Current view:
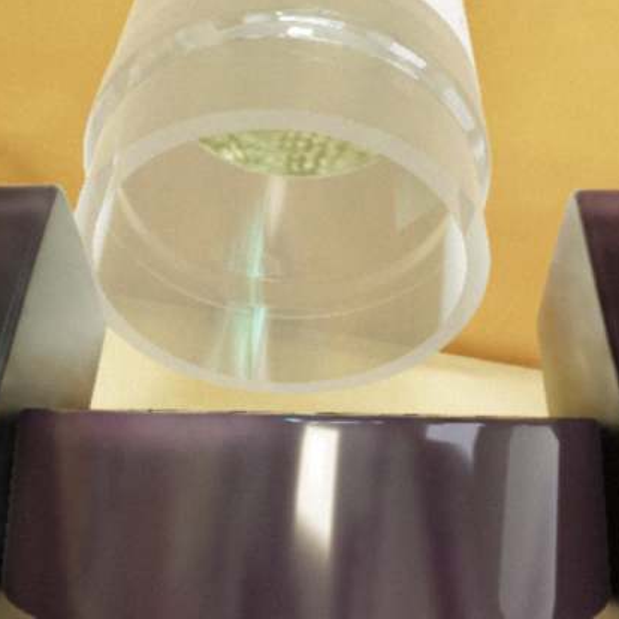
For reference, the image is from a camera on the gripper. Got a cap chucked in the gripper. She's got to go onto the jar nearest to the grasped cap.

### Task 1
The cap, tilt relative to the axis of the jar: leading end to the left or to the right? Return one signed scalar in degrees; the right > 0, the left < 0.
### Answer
-2

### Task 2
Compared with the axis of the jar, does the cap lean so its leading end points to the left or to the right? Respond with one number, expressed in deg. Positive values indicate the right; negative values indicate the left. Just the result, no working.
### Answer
-2

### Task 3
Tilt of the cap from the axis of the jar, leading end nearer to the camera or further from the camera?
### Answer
Nearer

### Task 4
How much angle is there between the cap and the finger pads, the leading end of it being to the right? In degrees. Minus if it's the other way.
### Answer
0
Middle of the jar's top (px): x=279, y=273
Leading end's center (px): x=309, y=412
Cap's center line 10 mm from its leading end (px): x=307, y=550
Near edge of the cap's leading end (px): x=328, y=414
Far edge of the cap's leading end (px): x=299, y=412
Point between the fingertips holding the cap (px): x=317, y=239
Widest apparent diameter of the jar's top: 423 px
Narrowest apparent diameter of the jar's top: 285 px
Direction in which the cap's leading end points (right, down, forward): [0.02, -0.95, 0.30]
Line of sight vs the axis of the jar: 49°
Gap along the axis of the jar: 14.3 mm
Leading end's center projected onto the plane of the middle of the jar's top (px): x=315, y=276
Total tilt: 33°
